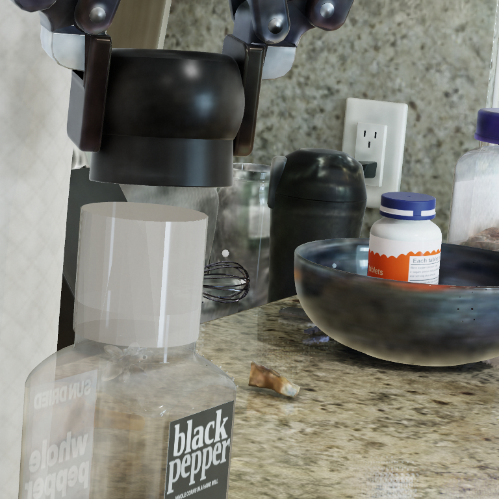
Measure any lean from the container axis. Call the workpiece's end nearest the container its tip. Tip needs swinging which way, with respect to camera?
Away from the camera.

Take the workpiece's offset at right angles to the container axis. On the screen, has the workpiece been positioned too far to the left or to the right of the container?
It has been positioned too far to the right.

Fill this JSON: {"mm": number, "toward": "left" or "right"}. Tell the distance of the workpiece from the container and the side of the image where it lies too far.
{"mm": 5, "toward": "right"}

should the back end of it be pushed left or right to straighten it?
right

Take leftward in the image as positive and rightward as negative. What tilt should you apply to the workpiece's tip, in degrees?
2°
